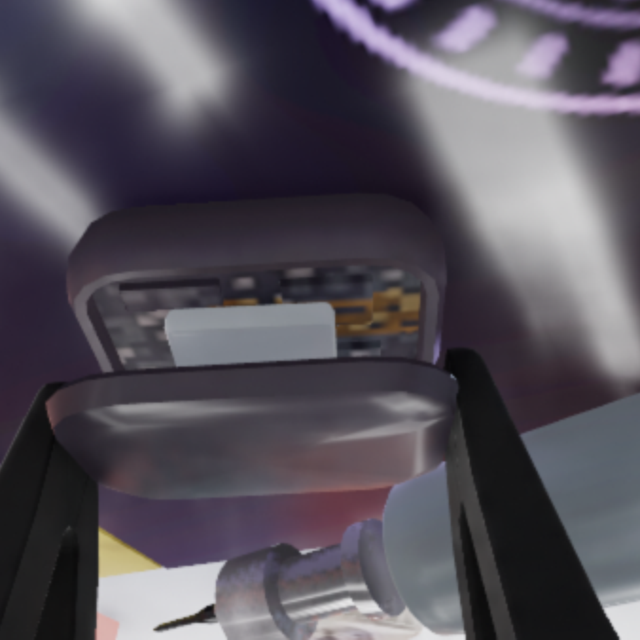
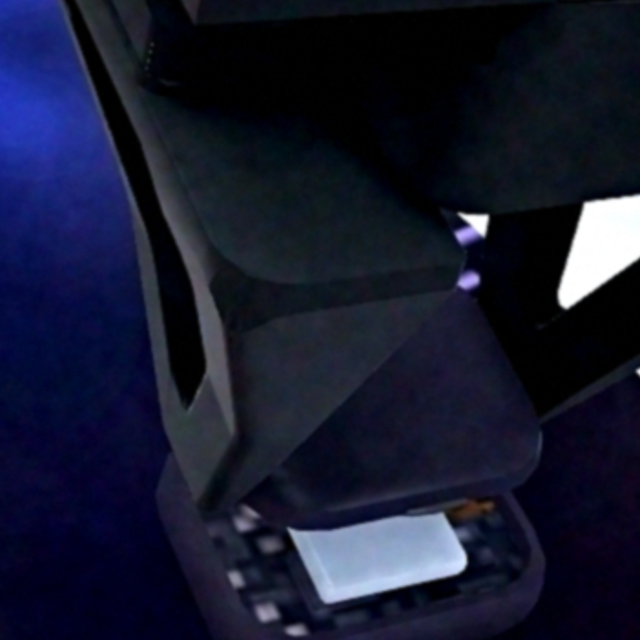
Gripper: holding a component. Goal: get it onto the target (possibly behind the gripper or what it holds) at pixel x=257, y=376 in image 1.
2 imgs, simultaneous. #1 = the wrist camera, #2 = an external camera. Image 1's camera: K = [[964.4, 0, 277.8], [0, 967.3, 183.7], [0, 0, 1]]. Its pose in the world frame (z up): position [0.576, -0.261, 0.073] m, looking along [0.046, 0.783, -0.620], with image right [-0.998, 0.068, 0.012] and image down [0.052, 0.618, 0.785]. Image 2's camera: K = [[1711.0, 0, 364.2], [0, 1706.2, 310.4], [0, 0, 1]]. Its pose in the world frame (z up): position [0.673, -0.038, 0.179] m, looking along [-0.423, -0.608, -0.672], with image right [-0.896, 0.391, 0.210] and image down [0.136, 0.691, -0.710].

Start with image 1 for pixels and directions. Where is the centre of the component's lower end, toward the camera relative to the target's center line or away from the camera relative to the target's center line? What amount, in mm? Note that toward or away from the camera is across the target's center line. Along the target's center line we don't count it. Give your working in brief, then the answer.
Image 1: leading end at (259, 420), target at (257, 376)
Image 2: leading end at (359, 397), target at (363, 500)
Let g be the gap along the axis, d the offset away from image 1's camera, and s the offset to the right in image 1
s ≈ 0.3 mm
In image 1 it looks 4.8 mm out along the axis: 0.89 g + 0.45 d = 4.8
In image 2 it looks 12.1 mm out along the axis: 0.66 g - 0.63 d + 0.4 s = 12.1
Solving: g = 9.8 mm, d = -8.7 mm
=> toward, 8.7 mm
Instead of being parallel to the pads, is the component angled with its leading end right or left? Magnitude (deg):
0°
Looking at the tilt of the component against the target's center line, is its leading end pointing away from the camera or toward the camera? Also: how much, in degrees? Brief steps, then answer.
If it were straight, the component would be seen about 65° from end-on
It's seen about 72° from end-on
Its back end leans 72 - 65 = 7° away from the camera, so its leading end points toward the camera
=> toward, 7°
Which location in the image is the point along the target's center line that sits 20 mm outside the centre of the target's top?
(256, 539)
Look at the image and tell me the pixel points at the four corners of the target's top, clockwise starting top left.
(160, 331), (336, 324), (340, 415), (190, 421)
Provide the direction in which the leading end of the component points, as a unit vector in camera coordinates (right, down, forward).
[-0.03, -0.85, 0.53]
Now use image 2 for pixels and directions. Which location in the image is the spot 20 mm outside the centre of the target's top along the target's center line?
(398, 393)
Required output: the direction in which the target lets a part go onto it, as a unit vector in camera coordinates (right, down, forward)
[-0.21, 0.71, 0.67]
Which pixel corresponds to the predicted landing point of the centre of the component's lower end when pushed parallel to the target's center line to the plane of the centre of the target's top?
(344, 448)
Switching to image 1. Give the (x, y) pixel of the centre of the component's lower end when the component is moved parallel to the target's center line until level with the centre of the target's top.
(259, 342)
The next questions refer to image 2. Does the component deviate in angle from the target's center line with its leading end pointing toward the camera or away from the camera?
away
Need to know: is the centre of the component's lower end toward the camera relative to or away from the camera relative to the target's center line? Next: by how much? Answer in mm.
away, 7.6 mm
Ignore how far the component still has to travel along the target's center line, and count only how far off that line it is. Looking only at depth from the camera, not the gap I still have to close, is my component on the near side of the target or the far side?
It's on the far side.
